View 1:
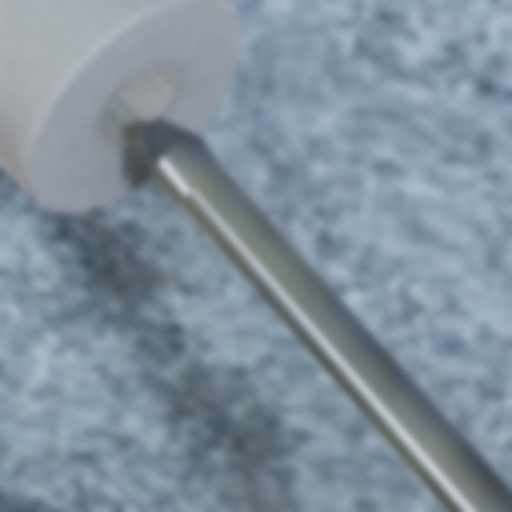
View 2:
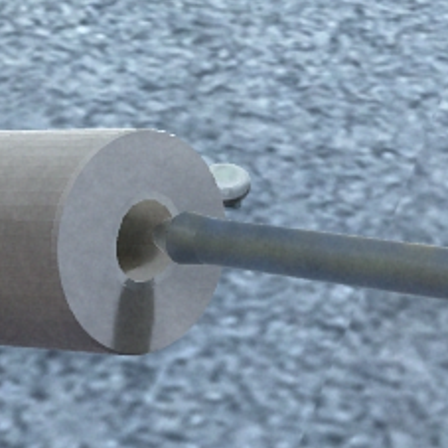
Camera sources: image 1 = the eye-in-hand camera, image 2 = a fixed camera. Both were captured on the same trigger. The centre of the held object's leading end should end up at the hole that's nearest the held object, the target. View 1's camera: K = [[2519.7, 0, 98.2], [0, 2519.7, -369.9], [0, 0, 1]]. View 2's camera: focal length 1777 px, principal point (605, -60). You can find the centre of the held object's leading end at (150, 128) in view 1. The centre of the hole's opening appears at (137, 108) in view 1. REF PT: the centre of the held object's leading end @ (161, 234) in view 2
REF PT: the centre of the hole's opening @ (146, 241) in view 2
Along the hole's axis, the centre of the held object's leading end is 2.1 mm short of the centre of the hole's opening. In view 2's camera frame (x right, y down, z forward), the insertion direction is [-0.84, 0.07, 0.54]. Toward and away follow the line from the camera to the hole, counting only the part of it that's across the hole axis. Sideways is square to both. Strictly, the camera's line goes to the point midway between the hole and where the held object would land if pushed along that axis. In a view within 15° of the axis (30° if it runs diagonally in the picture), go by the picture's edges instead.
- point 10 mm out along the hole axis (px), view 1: (230, 205)
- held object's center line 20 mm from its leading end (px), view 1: (345, 343)
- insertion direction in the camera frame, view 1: [-0.61, -0.53, 0.59]
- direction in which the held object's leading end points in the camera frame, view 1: [-0.61, -0.57, 0.55]
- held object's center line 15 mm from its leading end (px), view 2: (292, 249)
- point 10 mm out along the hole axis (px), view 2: (232, 243)
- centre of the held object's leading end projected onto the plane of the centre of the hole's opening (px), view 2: (143, 234)
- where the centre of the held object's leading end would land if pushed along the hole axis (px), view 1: (131, 108)

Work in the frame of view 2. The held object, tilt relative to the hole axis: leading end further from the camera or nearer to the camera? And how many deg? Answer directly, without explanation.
further, 0.6 degrees

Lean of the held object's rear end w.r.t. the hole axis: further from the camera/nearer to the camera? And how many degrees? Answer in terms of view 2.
nearer, 0.6 degrees
